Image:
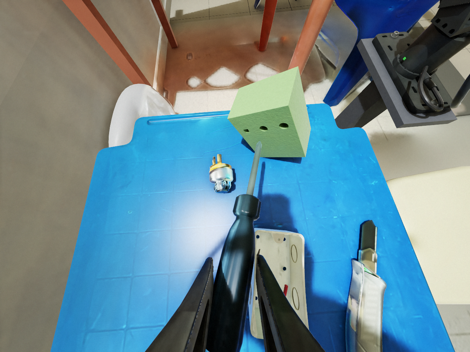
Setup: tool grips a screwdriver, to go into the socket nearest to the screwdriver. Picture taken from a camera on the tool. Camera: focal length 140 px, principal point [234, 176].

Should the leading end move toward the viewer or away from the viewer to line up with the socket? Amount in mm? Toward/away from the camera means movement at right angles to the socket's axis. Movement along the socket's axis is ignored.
7 mm away
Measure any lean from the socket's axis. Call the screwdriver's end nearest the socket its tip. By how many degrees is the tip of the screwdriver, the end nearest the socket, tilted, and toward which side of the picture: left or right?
4° to the left
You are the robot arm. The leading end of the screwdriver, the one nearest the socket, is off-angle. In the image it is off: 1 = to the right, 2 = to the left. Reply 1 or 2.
2
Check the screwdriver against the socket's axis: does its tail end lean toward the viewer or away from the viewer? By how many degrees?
14 degrees toward
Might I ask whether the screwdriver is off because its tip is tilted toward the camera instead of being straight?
No
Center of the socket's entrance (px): [263, 128]
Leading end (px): [259, 141]
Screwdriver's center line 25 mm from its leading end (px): [256, 158]
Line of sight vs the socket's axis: 54 degrees
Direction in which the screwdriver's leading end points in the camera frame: [0.23, -0.84, 0.49]
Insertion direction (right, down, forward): [0.30, -0.92, 0.26]
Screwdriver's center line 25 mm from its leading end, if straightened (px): [253, 161]
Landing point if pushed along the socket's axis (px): [264, 125]
